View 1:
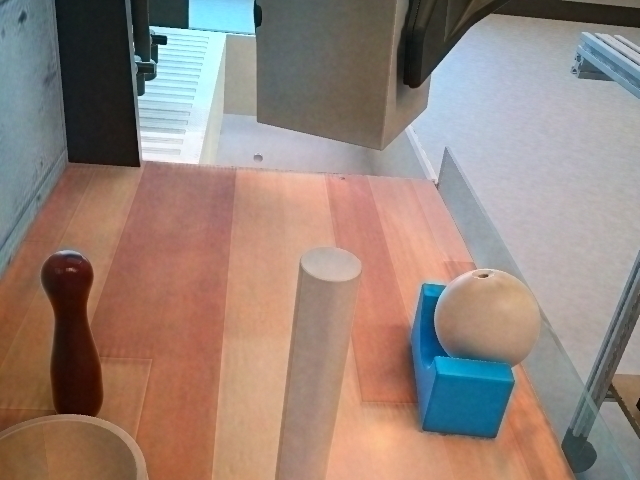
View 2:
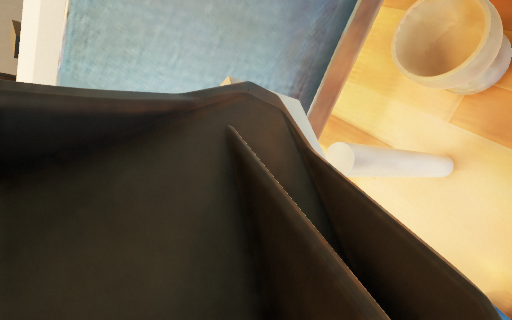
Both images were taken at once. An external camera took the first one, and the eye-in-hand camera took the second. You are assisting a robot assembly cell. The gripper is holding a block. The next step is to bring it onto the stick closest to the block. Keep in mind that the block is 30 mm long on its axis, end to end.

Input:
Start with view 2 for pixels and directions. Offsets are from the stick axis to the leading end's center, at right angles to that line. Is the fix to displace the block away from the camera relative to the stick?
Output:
Yes

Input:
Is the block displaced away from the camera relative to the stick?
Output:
No

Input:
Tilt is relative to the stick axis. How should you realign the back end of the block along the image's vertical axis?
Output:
Tilt it down

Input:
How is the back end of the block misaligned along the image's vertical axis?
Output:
Tilted up

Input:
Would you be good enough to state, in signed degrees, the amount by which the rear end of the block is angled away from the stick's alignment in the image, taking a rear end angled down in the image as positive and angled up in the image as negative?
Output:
-3°
